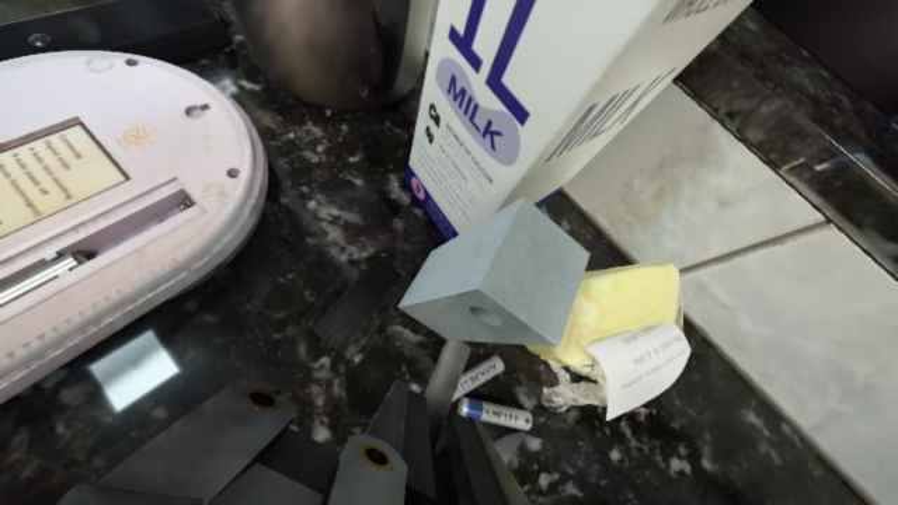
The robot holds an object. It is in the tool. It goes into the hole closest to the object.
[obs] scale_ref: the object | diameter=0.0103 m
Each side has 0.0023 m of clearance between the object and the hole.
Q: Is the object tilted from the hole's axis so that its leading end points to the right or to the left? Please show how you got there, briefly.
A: Leading end at (459, 343)
20 mm back along its center line: (440, 392)
If it were straight, that would be at (435, 391)
The difference has a component of 4.8 px to the right
At about 2.72 px/mm, that's 4.8 / 2.72 = 1.8 mm
Its rear end leans asin(1.8 / 20) = 5° that way, so its leading end points to the left
Answer: left
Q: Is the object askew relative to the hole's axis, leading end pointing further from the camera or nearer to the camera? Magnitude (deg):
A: further, 9°
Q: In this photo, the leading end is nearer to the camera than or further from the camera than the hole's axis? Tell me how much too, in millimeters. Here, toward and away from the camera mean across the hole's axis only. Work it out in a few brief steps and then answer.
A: Leading end at (459, 343), hole at (486, 316)
Gap along the axis ≈ 13.1 mm
Pushed straight in, it lands at (472, 315)
Its miss has a component of 5.1 px further from the camera
Scale that way ≈ 0.74 px/mm
Offset = 5.1 / 0.74 = 6.9 mm
Answer: further, 6.9 mm
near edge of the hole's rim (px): (489, 311)
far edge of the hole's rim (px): (483, 321)
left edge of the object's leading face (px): (447, 338)
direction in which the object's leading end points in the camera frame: [0.37, -0.73, 0.58]
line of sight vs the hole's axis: 72°
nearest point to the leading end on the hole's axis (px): (472, 346)
